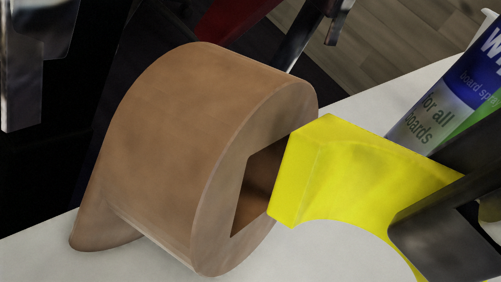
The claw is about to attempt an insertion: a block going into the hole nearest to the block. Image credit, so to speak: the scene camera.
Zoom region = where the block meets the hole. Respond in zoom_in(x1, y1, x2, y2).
zoom_in(180, 2, 460, 282)
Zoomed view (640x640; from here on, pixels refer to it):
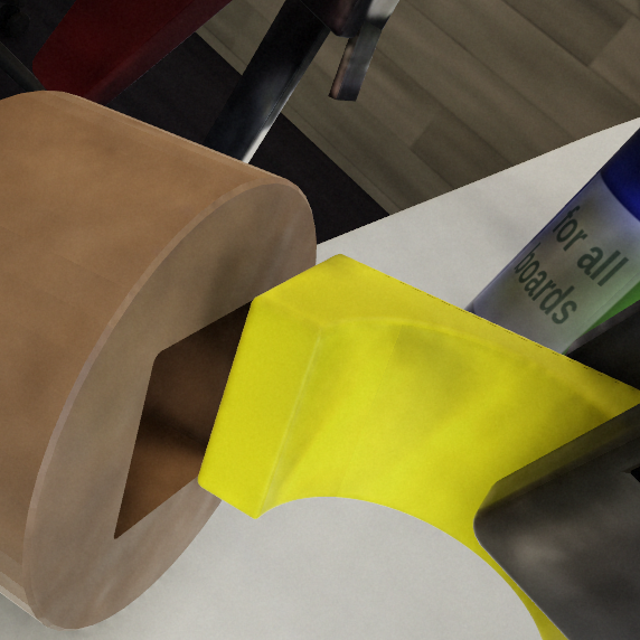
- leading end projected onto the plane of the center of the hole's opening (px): [219, 338]
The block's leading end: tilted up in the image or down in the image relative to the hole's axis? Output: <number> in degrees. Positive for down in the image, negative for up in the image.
0
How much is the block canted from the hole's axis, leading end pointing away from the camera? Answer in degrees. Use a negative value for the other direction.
-1
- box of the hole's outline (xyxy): [111, 289, 270, 544]
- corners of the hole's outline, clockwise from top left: [155, 354], [270, 289], [223, 455], [111, 544]
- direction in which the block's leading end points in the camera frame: [-0.81, -0.41, 0.41]
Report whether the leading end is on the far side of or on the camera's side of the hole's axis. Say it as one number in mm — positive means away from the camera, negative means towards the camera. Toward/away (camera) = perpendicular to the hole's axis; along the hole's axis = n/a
-5.0
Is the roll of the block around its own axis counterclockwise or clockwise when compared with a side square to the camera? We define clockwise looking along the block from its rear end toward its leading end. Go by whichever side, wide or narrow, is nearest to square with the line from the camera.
counterclockwise
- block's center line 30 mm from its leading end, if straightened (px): [463, 460]
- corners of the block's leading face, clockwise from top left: [249, 295], [338, 249], [281, 413], [190, 484]
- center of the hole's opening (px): [194, 412]
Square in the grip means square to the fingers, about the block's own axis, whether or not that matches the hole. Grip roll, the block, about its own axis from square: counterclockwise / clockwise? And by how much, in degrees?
clockwise, 13°
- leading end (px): [267, 362]
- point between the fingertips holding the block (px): [567, 488]
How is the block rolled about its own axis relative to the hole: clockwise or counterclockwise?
clockwise
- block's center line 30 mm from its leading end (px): [463, 461]
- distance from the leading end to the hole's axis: 12.7 mm
